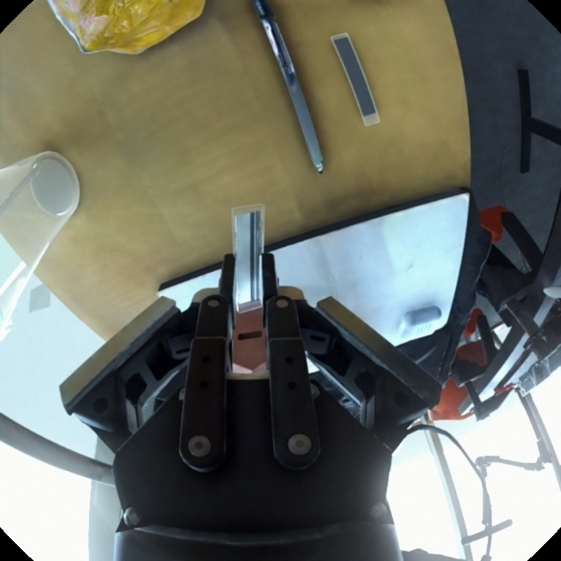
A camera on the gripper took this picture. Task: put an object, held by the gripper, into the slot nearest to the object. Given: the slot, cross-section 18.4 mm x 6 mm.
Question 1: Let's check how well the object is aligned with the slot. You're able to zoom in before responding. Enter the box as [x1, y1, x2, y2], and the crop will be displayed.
[170, 240, 330, 400]
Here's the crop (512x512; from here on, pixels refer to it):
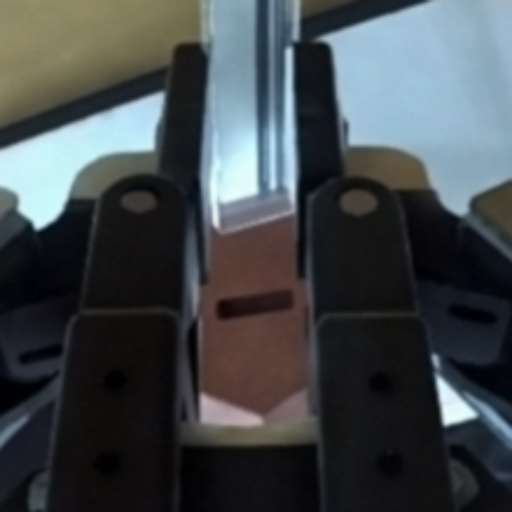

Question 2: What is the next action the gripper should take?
Tilt the object's rear end 12.1° left, pivoting on its leading end. Roll it 21.4° clockwise, as seen from its rear end. Shift the object 6.4 mm left and 6.0 mm farther from the camera. Then guide it straight in.

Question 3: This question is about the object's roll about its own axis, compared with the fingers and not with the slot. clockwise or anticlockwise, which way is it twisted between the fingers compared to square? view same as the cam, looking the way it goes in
anticlockwise

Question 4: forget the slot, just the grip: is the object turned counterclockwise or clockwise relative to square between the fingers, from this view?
counterclockwise
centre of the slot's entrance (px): (254, 304)
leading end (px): (255, 218)
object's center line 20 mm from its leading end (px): (252, 137)
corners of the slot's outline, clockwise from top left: (216, 300), (292, 288), (294, 308), (216, 321)
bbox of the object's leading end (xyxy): [212, 200, 297, 236]
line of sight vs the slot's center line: 38.4°
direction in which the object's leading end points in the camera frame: [-0.06, 0.80, 0.60]
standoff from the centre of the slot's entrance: 33.3 mm
